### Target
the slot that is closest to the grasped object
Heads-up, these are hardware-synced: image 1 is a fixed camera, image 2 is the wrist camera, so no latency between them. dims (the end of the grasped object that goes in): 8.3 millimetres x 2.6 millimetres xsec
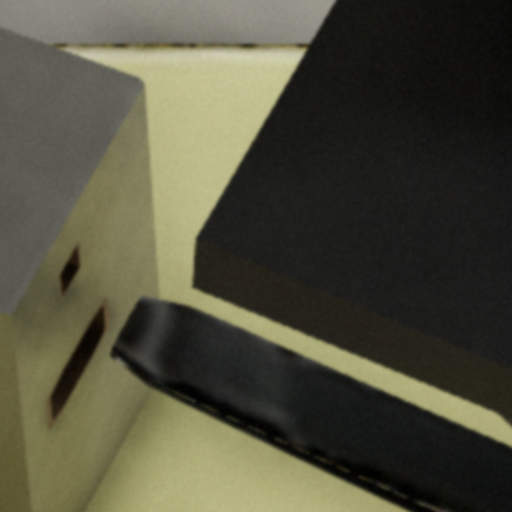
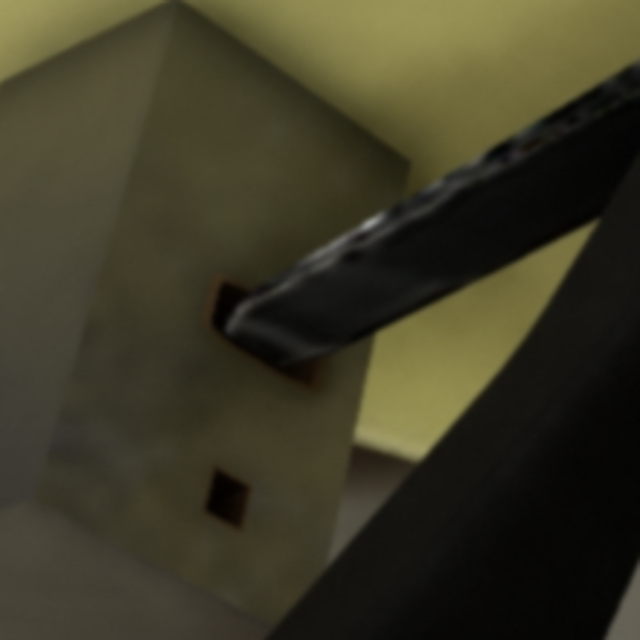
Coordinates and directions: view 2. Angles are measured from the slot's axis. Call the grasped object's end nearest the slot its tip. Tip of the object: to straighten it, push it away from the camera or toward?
Away

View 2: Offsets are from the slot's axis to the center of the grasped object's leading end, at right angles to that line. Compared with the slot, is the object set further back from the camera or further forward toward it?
Further forward

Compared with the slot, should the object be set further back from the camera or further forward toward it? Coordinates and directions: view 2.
Further back

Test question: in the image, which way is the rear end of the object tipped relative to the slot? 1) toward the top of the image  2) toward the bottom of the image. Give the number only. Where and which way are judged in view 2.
1

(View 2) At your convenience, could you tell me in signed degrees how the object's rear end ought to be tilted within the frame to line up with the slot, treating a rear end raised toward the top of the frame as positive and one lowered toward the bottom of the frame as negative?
-6°
